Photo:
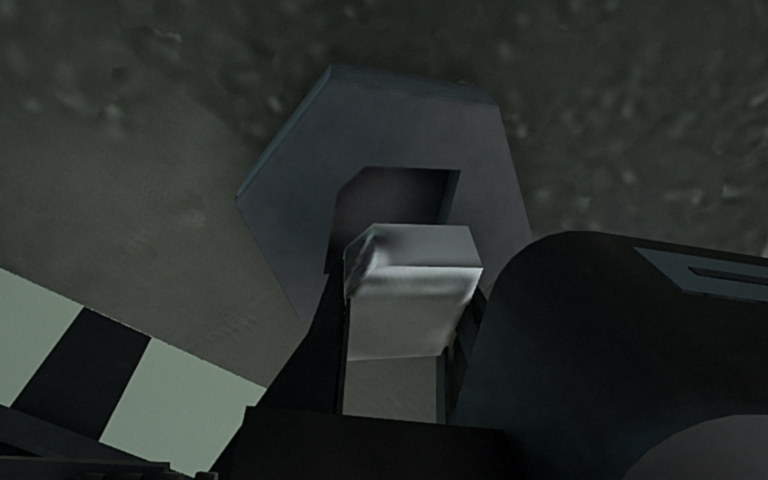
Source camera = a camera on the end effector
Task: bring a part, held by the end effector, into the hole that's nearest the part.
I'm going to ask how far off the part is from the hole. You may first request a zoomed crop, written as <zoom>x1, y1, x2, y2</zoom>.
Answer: <zoom>280, 110, 540, 370</zoom>
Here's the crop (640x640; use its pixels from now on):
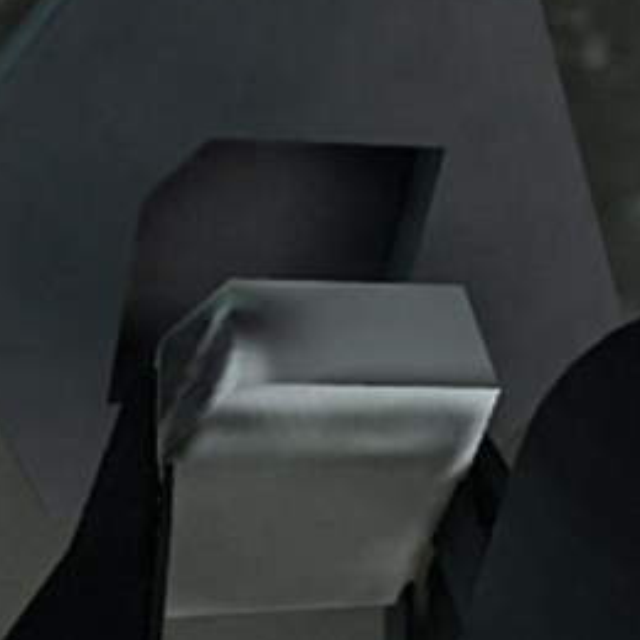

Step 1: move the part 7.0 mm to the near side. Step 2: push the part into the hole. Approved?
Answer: No. Swing the part's back end 3° to the near side, pivoting on its leading end. Then make that move, and slide it straight in.

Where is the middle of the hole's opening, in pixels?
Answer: [268, 282]

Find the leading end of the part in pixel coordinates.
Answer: [285, 411]

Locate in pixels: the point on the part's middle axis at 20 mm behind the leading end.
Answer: [299, 524]

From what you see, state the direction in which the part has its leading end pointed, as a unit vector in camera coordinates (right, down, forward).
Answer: [-0.06, -0.53, 0.84]

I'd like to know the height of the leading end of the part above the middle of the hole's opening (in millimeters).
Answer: 19.5 mm

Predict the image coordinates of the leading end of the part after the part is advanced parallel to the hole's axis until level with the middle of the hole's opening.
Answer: [276, 329]
